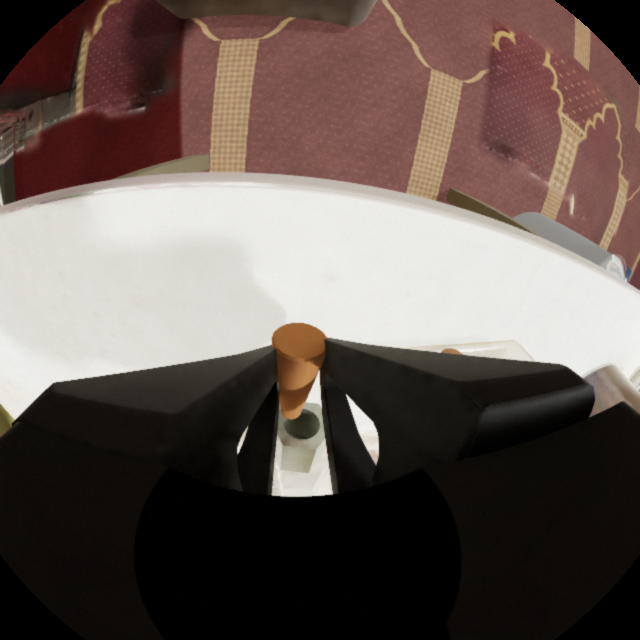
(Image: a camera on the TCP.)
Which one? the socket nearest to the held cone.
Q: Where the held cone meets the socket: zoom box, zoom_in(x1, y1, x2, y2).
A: zoom_in(220, 310, 370, 460)
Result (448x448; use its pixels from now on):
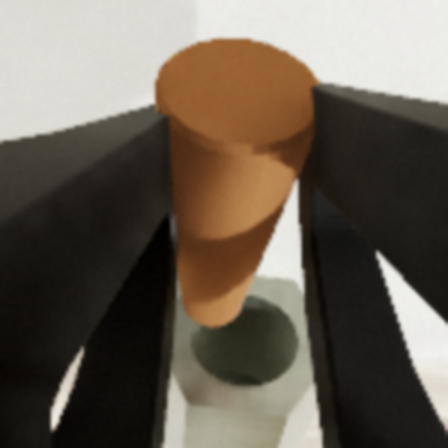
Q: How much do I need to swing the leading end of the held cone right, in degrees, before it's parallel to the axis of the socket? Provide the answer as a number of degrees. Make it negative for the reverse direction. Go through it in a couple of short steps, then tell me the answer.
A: Leading end at x=211, y=307
30 mm back along its center line: x=231, y=156
If it were straight, that would be at x=230, y=156
The difference has a component of 1.0 px right
At about 9.3 px/mm, that's 1.0 / 9.3 = 0.1 mm
Its back end leans asin(0.1 / 30) = 0° that way
Answer: 0
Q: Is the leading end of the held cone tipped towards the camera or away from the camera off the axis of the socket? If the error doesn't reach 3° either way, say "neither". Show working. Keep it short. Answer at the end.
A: Leading end at x=211, y=307
30 mm back along its center line: x=231, y=156
If it were straight, that would be at x=230, y=156
The difference has a component of 0.3 px away from the camera
At about 6.71 px/mm, that's 0.3 / 6.71 = 0.0 mm
Its back end leans asin(0.0 / 30) = 0° that way
Answer: neither
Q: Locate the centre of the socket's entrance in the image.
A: x=244, y=339
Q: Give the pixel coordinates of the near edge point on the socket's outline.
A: x=237, y=386
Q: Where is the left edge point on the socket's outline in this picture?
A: x=189, y=330
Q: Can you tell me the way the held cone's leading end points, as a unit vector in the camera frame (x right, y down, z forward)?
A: [-0.15, 0.79, 0.60]
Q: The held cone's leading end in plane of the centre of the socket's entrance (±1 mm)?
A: No
